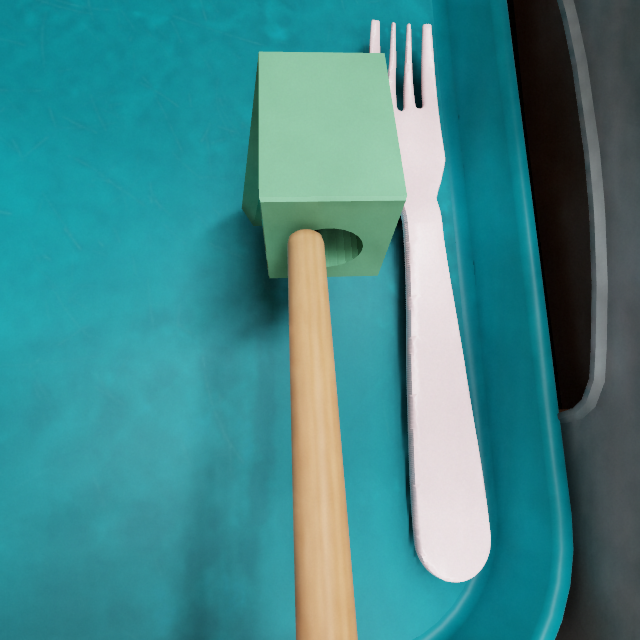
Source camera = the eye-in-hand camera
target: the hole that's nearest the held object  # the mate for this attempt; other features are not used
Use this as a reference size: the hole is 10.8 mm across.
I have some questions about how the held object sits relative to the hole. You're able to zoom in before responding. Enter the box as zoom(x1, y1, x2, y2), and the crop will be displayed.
zoom(140, 120, 460, 440)
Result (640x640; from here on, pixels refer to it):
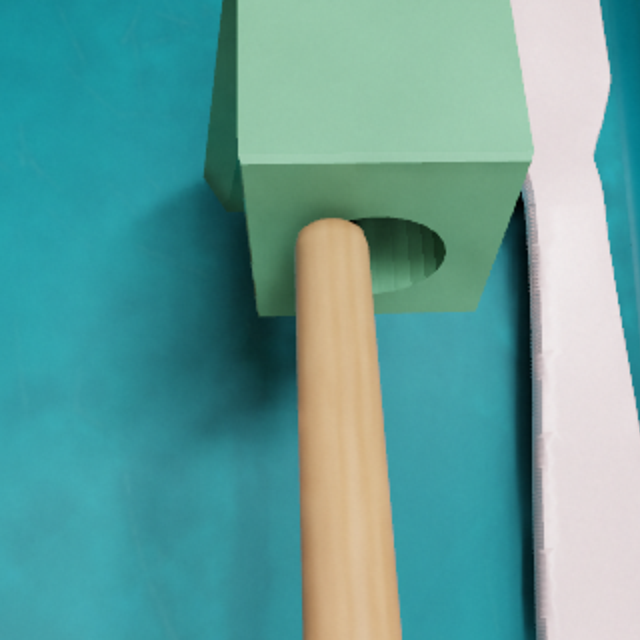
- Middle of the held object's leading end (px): [330, 232]
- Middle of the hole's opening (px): [373, 258]
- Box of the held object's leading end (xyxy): [293, 211, 367, 251]
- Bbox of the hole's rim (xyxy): [301, 216, 446, 293]
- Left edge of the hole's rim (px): [301, 262]
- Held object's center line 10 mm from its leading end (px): [337, 365]
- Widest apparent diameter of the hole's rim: 145 px
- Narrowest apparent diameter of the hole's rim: 76 px
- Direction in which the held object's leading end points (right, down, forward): [-0.06, -0.93, 0.35]
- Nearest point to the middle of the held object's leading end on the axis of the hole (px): [374, 271]
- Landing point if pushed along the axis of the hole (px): [329, 217]

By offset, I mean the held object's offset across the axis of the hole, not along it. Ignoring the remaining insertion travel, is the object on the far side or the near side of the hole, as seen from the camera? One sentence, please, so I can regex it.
It is on the near side.

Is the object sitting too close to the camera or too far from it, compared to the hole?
Too close

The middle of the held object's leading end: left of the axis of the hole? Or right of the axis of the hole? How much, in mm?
3.0 mm left

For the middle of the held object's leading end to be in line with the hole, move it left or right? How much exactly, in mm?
3.0 mm right

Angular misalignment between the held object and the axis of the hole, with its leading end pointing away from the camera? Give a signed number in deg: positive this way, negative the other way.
-1
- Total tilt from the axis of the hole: 1°
